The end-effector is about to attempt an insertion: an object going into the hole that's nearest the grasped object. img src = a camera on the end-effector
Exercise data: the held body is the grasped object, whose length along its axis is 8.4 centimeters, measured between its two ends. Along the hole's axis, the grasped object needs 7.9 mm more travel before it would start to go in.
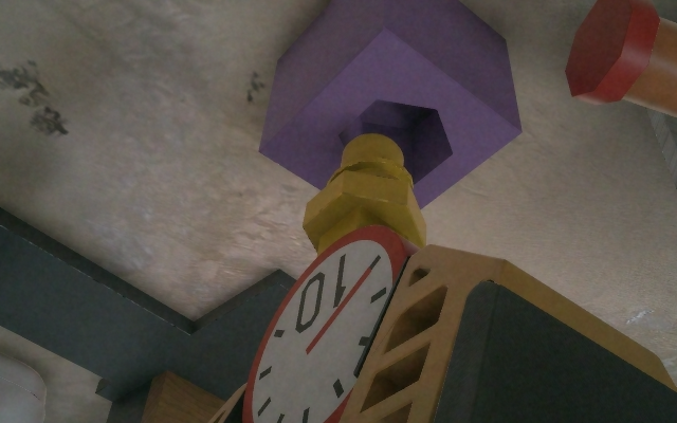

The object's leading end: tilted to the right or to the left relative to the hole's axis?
Right
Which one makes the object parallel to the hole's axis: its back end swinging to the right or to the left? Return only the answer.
Right
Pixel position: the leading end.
(373, 154)
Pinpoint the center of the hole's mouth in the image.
(396, 144)
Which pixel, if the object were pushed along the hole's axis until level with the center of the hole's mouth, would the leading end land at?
(374, 133)
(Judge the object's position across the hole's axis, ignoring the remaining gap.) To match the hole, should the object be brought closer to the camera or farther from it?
Farther
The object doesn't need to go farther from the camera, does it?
Yes, it does.
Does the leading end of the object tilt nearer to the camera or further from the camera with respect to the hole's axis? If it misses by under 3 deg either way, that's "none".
none
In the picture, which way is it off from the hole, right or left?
left
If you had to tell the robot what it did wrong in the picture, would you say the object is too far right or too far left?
I'd say it's too far left.
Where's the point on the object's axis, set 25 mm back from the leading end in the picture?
(365, 225)
